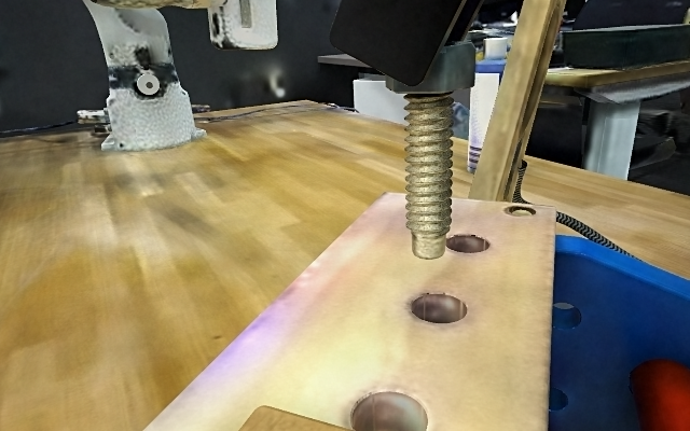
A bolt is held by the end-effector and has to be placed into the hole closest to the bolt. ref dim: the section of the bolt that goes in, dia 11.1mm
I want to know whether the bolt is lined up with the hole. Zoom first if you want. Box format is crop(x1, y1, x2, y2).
crop(280, 70, 580, 370)
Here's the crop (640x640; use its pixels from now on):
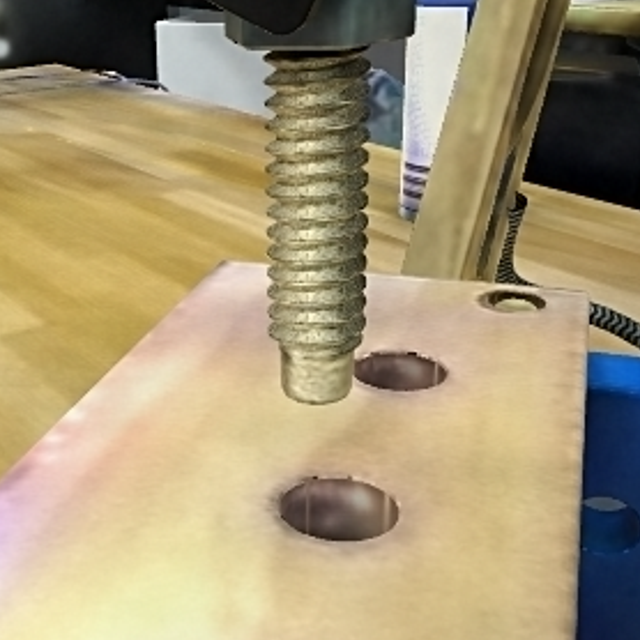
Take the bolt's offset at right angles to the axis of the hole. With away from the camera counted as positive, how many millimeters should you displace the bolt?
-5 mm
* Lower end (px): [316, 391]
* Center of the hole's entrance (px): [338, 506]
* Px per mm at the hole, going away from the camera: 4.5
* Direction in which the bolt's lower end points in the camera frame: [0.06, 0.93, 0.37]
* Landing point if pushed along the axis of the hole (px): [315, 484]
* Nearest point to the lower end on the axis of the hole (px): [340, 410]
